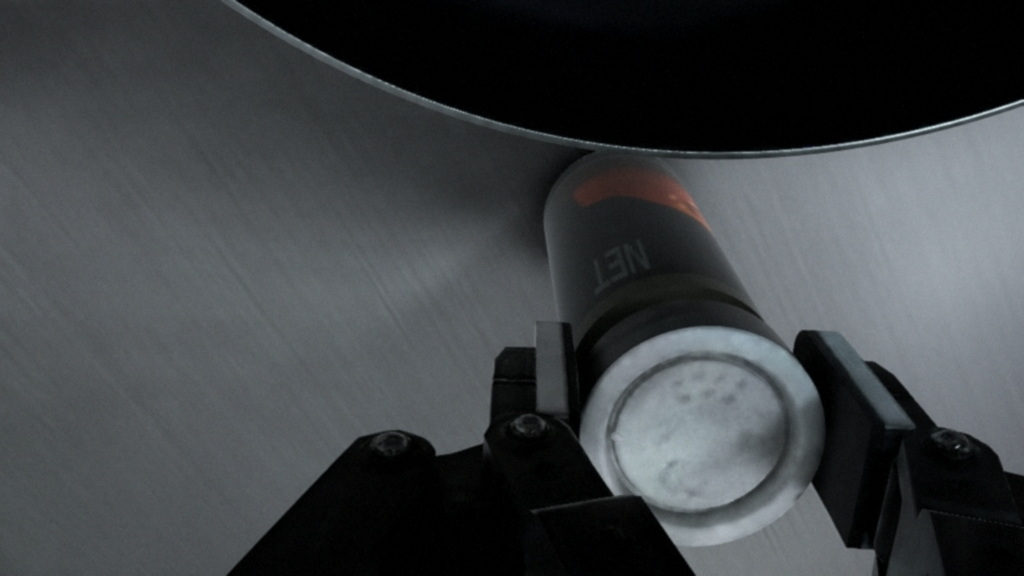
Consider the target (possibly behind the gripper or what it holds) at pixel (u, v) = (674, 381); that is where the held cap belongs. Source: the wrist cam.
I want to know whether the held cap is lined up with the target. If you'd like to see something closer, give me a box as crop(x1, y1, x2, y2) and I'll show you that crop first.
crop(500, 110, 910, 520)
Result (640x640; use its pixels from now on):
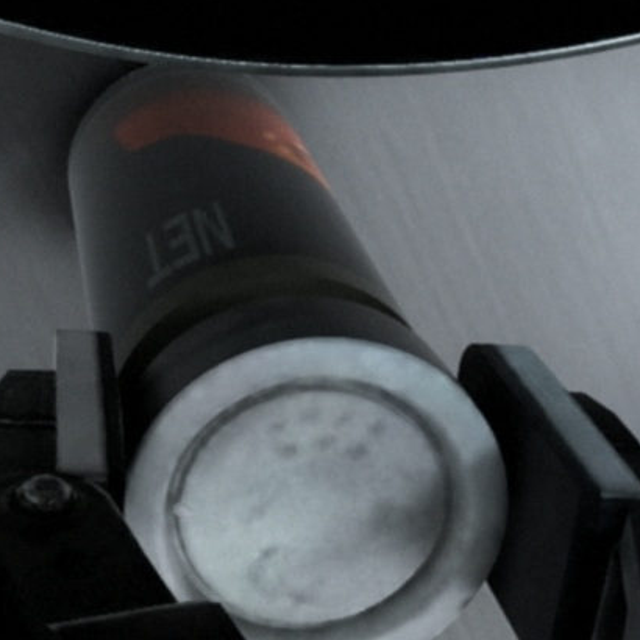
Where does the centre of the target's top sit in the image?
(272, 423)
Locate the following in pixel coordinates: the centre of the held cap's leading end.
(290, 462)
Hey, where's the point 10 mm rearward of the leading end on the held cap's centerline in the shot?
(307, 507)
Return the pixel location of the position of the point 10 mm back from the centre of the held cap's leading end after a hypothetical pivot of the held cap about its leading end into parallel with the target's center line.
(307, 514)
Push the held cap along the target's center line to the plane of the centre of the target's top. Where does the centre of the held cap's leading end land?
(270, 404)
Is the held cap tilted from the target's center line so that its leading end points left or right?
left
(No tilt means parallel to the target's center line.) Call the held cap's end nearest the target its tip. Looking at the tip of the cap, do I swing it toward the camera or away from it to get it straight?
Toward
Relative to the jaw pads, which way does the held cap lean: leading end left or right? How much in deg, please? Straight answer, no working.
left, 0.8 degrees
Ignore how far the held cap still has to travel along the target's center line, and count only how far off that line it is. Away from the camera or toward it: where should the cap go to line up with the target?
Away from it
